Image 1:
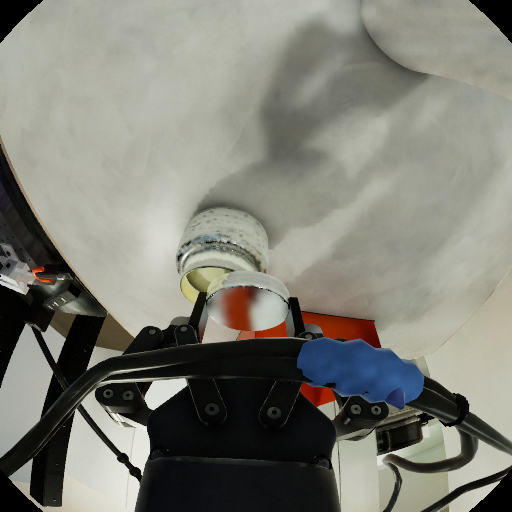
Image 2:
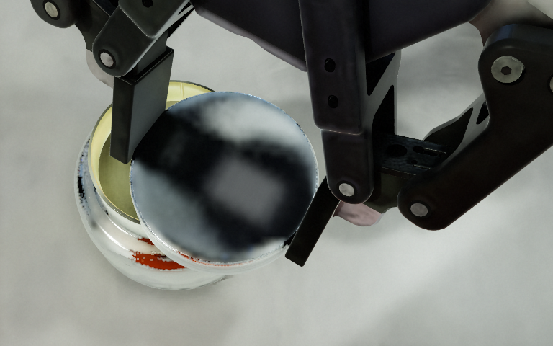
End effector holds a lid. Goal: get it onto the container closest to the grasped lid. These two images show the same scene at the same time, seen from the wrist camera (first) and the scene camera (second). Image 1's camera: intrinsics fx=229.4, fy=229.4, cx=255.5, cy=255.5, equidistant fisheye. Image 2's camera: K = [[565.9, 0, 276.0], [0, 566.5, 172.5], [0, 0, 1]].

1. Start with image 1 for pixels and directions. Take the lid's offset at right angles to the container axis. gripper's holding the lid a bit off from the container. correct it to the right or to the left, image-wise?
to the left
